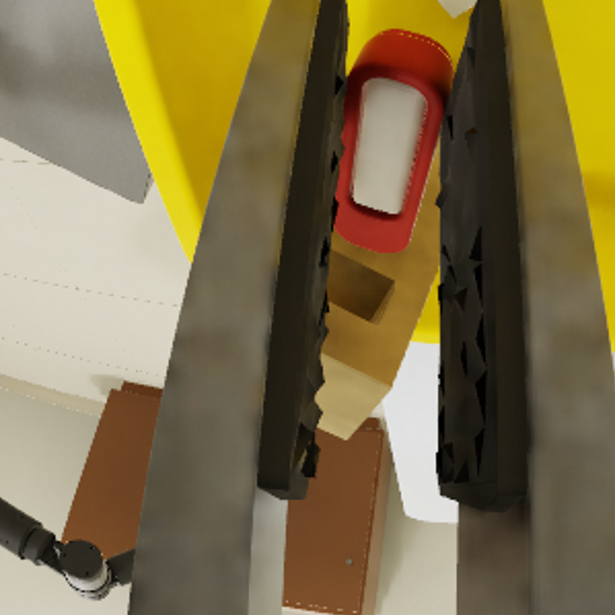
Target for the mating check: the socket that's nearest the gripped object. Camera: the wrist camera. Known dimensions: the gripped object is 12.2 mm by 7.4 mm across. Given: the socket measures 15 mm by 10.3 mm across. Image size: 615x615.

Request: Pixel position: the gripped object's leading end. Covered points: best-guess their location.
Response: x=373, y=232
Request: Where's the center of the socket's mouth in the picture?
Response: x=350, y=284
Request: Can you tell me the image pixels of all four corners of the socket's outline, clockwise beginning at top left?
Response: x=323, y=244, x=398, y=282, x=378, y=326, x=299, y=286
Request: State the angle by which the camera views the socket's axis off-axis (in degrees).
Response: 34°
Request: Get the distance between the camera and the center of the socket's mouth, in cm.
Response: 10.7 cm
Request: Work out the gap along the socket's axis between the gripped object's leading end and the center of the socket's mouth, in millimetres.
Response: 13.6 mm
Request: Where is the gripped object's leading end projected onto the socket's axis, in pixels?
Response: x=371, y=241
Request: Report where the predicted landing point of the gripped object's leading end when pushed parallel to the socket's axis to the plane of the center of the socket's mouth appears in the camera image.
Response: x=352, y=275
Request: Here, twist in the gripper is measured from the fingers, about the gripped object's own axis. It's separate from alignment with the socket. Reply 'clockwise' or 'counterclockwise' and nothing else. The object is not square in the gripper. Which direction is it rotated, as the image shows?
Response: clockwise
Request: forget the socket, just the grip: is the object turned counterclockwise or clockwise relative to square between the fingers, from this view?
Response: clockwise
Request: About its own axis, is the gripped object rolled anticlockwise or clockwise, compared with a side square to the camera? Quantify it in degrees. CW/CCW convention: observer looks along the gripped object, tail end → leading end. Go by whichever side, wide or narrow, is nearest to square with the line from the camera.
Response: Clockwise, 8°
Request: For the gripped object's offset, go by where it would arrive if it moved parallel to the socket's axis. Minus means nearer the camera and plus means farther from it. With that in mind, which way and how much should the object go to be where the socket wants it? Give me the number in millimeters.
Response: -1.9 mm
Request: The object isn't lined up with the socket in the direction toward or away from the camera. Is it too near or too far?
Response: Too far
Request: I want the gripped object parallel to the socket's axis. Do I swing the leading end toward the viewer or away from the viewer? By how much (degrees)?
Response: Toward, 8°
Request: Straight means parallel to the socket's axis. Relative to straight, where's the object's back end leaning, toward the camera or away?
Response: It's leaning toward the camera.
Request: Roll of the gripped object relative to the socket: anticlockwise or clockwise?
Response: Anticlockwise
